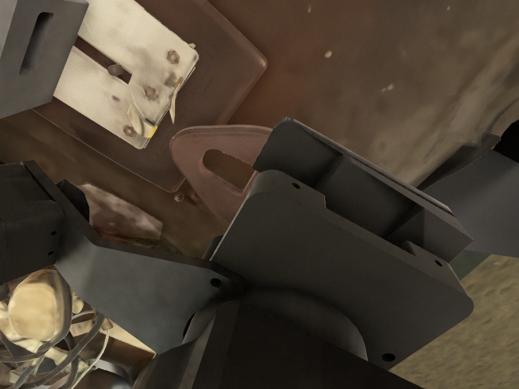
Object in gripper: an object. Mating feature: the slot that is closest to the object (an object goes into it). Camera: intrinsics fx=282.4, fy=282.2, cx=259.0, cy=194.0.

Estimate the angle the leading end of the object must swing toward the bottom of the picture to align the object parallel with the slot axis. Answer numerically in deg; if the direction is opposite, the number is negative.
-7
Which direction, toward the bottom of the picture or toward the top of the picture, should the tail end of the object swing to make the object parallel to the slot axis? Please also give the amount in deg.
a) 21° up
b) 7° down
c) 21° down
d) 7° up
b
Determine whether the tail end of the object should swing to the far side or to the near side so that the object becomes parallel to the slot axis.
far side
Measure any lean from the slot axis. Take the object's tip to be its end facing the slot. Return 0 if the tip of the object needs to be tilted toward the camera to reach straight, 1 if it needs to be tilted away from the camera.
0
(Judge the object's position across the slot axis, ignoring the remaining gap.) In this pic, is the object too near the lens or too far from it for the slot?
Too far
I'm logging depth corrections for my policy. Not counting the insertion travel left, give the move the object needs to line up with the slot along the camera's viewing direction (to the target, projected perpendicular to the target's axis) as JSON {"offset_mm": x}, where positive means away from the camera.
{"offset_mm": -4}
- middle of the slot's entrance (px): [35, 45]
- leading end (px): [172, 139]
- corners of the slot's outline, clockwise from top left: [39, 11], [54, 13], [32, 74], [17, 76]
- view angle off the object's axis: 80°
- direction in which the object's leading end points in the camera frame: [-0.87, -0.46, -0.17]
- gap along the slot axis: 76 mm
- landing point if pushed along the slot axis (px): [39, 49]
